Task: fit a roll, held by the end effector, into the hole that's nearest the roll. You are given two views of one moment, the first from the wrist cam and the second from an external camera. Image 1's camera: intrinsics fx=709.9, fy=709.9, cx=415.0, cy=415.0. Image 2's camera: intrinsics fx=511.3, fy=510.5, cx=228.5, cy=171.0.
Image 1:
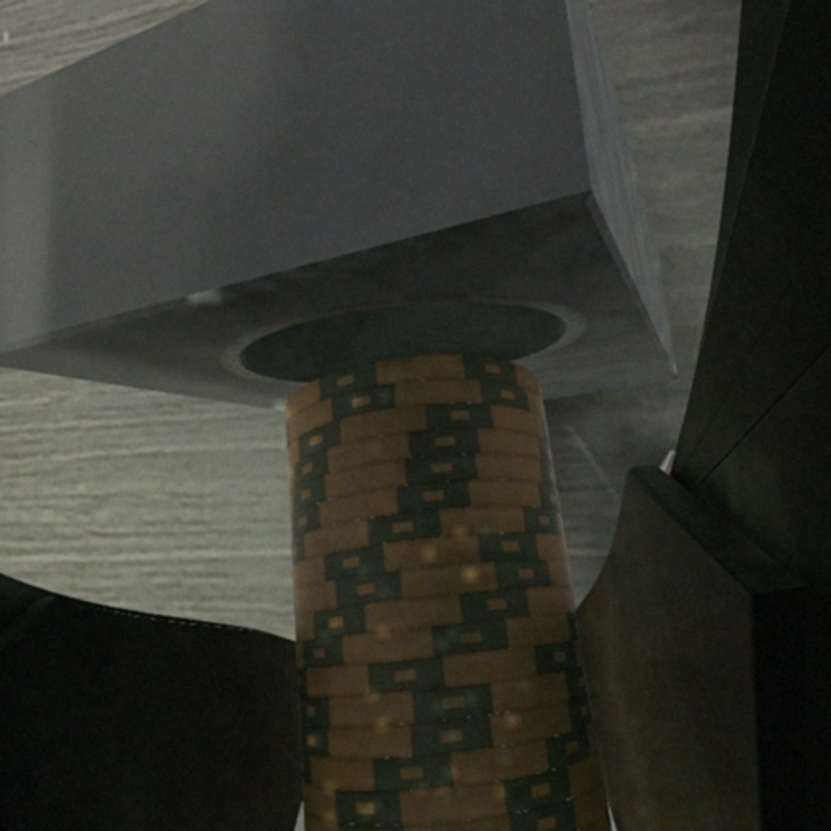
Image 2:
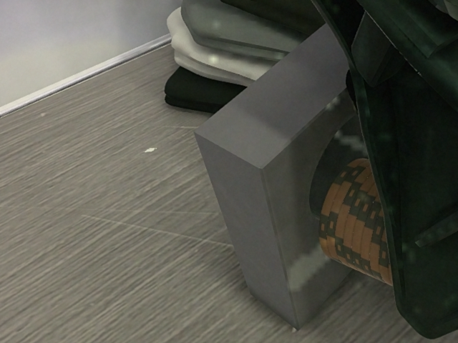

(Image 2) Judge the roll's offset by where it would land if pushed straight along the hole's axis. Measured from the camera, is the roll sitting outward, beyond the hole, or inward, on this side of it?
Outward

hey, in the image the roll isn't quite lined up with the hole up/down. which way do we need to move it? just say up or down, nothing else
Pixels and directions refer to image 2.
up

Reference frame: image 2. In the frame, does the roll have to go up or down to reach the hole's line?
It has to go up in the frame.

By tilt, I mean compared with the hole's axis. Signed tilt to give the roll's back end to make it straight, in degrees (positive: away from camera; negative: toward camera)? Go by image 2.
+5°

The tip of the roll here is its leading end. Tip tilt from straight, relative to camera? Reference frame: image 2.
5° away from the camera.

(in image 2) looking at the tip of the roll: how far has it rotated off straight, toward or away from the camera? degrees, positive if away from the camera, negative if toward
+5°

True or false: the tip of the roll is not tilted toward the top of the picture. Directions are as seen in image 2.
True

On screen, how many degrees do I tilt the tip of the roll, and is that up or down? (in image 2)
8°, up

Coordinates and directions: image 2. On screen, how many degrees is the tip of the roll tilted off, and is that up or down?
8°, down
